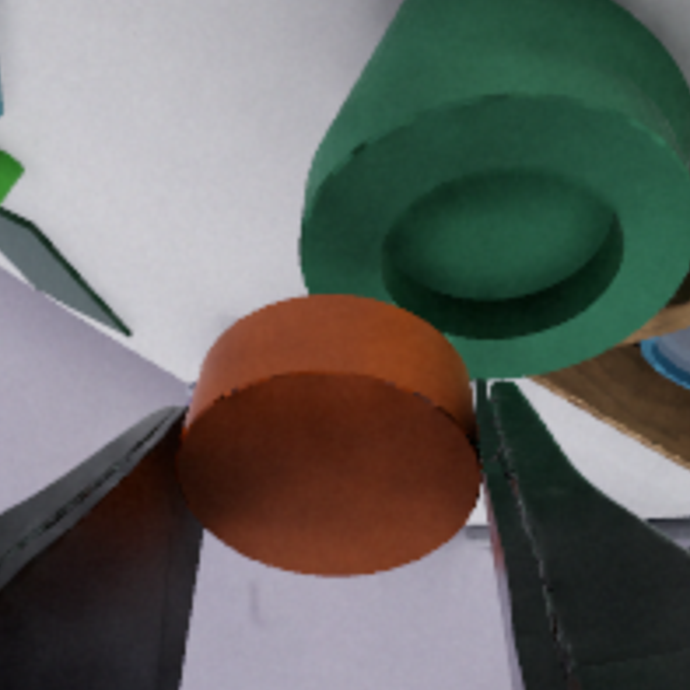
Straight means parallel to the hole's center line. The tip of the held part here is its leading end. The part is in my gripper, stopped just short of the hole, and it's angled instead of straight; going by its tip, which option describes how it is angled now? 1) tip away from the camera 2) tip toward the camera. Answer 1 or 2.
1
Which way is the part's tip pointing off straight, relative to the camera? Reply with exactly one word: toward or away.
away
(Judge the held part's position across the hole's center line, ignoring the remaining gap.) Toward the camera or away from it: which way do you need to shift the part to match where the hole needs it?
Away
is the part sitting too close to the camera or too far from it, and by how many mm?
too close to the camera, 2.7 mm
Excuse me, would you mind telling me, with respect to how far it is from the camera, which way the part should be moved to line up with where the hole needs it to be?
Farther from the camera
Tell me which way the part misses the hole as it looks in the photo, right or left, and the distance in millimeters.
Left, 24.2 millimeters
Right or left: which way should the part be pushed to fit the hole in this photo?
It should be pushed to the right.
